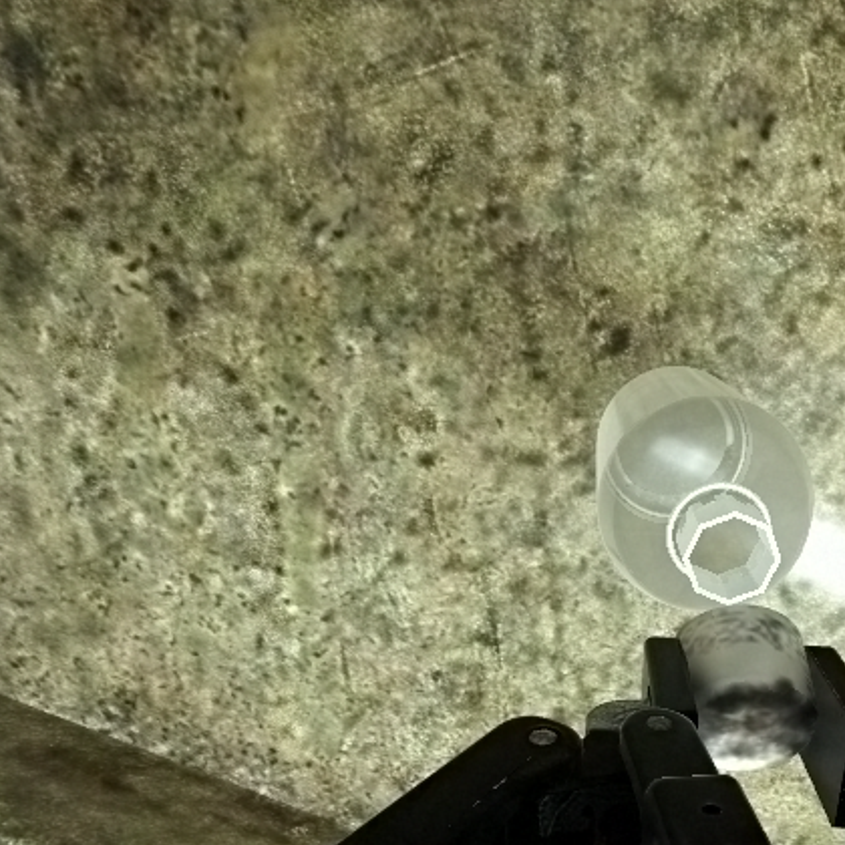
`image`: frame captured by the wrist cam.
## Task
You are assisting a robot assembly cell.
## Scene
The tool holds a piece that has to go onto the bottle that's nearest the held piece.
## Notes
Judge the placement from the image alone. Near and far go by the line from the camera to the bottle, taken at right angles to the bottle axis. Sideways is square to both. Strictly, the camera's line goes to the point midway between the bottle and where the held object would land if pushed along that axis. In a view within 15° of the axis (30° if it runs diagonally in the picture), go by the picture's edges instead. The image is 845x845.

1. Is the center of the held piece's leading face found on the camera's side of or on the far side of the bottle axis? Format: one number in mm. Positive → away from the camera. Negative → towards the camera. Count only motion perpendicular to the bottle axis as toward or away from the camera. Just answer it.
12.2
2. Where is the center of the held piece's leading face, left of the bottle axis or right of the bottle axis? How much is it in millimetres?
7.7 mm left
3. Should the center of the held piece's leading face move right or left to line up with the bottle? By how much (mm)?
7.7 mm right
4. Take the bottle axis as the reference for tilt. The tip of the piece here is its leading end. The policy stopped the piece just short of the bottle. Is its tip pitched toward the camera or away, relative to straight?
Its tip is pitched toward the camera.
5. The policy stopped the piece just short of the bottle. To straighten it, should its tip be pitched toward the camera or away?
Its tip should be pitched away from the camera.
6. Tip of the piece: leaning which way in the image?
Right
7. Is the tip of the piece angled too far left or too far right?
Too far right
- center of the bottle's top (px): (731,559)
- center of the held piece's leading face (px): (736,652)
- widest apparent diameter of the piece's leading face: 133 px
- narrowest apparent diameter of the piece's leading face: 91 px
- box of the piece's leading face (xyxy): [670, 604, 803, 696]
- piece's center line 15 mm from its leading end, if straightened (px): (748,683)
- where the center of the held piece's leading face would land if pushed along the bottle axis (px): (721,616)
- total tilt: 22°
